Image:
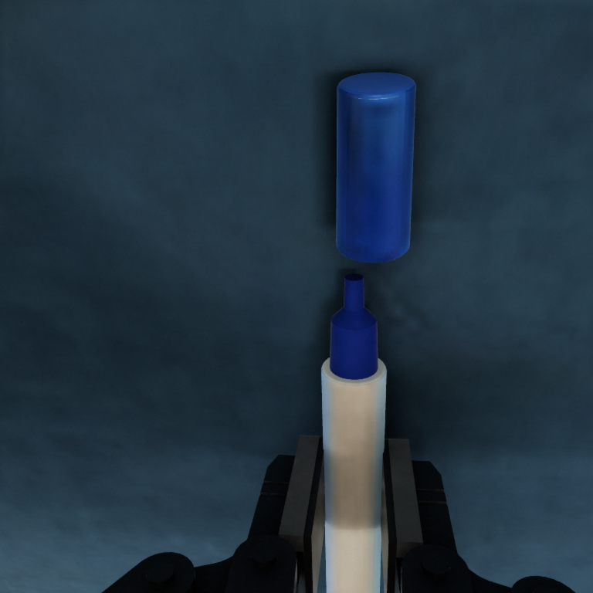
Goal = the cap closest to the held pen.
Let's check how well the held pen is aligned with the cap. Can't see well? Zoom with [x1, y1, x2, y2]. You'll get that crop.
[280, 170, 520, 410]
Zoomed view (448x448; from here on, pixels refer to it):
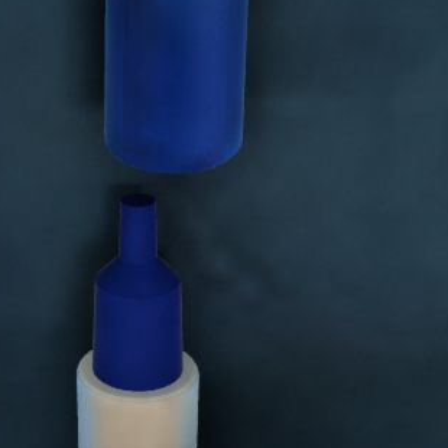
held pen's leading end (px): [138, 200]
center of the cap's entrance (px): [173, 137]
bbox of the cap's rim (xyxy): [109, 107, 237, 171]
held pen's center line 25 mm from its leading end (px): [137, 388]
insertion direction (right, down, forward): [-0.06, -0.81, -0.58]
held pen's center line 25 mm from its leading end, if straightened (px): [137, 363]
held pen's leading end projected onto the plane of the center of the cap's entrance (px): [138, 116]

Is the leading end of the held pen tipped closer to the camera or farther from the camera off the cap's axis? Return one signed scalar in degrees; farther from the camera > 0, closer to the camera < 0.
11

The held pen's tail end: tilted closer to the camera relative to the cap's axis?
yes

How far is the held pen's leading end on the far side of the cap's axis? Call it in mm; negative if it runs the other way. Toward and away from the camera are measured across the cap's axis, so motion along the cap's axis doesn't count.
4.4

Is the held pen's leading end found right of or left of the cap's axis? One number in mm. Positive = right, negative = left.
-3.7

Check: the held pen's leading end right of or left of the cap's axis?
left
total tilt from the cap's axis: 11°
